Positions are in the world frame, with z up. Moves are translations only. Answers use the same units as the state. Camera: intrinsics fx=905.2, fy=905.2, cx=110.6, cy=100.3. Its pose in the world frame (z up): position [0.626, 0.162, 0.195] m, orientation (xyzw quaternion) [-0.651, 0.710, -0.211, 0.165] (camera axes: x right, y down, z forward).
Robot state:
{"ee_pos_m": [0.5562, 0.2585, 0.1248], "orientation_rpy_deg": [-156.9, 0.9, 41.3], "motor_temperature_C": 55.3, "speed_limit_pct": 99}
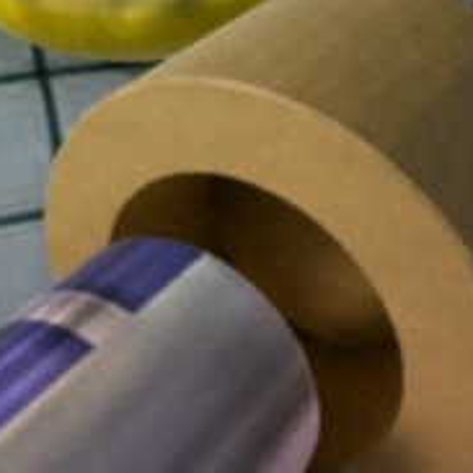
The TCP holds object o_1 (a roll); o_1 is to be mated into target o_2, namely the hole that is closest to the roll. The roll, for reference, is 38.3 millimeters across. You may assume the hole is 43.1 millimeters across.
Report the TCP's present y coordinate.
0.2585 m

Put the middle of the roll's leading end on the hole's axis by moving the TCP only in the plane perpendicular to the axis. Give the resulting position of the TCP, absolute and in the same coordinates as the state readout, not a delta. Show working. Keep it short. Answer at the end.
Now at [0.5562, 0.2585, 0.1248]
Move by [0.0007, -0.0040, 0.0084]
x: 0.5562 + 0.0007 = 0.5569
y: 0.2585 - 0.0040 = 0.2545
z: 0.1248 + 0.0084 = 0.1332
=> [0.5569, 0.2545, 0.1332]

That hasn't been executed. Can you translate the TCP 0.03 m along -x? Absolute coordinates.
[0.5262, 0.2585, 0.1248]
